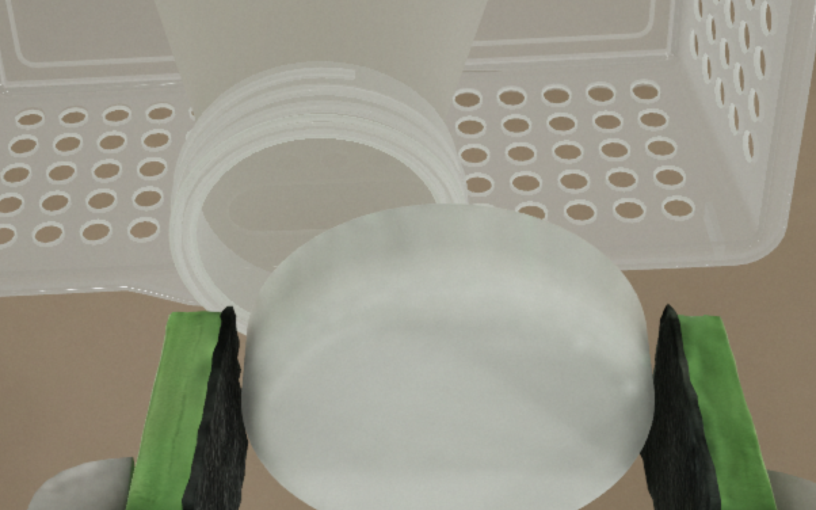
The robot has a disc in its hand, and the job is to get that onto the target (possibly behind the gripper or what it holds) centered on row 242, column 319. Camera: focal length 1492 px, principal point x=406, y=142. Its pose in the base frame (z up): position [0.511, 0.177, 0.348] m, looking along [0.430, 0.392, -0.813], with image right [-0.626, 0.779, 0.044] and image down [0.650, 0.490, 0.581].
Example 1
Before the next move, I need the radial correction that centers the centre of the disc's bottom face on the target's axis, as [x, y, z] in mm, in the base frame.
[15.1, -9.8, 0.0]
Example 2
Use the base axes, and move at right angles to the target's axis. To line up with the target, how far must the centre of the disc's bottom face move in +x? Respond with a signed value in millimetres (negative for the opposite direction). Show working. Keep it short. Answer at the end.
Move right ≈ -17.2 mm, along [-0.64, 0.77, 0.00]
Move away from the camera ≈ 5.2 mm, along [0.77, 0.64, 0.00]
x: -17.2 × -0.64 + 5.2 × 0.77 = 15.0 mm
Answer: +15.0
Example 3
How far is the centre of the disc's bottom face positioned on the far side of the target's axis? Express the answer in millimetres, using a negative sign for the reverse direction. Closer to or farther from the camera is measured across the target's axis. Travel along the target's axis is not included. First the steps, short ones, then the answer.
Leading end at x=446, y=342, target at x=319, y=242
Gap along the axis ≈ 28.6 mm
Pushed straight on, it lands at x=433, y=209
Its miss has a component of 27.3 px toward the camera
Scale that way ≈ 5.22 px/mm
Offset = 27.3 / 5.22 = 5.2 mm
Answer: -5.2
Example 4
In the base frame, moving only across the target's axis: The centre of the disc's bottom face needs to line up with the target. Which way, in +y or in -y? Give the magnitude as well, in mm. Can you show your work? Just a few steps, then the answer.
Move right ≈ -17.2 mm, along [-0.64, 0.77, 0.00]
Move away from the camera ≈ 5.2 mm, along [0.77, 0.64, 0.00]
y: -17.2 × 0.77 + 5.2 × 0.64 = -9.9 mm
Answer: -y, 9.9 mm
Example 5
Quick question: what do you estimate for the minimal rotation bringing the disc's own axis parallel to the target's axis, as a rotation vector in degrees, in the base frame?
[1, -7, 0]
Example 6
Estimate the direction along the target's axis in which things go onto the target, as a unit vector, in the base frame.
[0.00, 0.00, -1.00]
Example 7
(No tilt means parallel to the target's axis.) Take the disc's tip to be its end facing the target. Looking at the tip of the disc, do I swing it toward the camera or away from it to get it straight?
Away
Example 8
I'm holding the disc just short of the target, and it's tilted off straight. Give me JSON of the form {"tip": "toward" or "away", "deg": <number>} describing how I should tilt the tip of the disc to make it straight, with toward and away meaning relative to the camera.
{"tip": "away", "deg": 6}
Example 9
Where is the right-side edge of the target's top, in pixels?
x=472, y=235
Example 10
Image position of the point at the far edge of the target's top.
x=327, y=354
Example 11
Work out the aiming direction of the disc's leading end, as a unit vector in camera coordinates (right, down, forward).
[0.01, -0.66, 0.75]
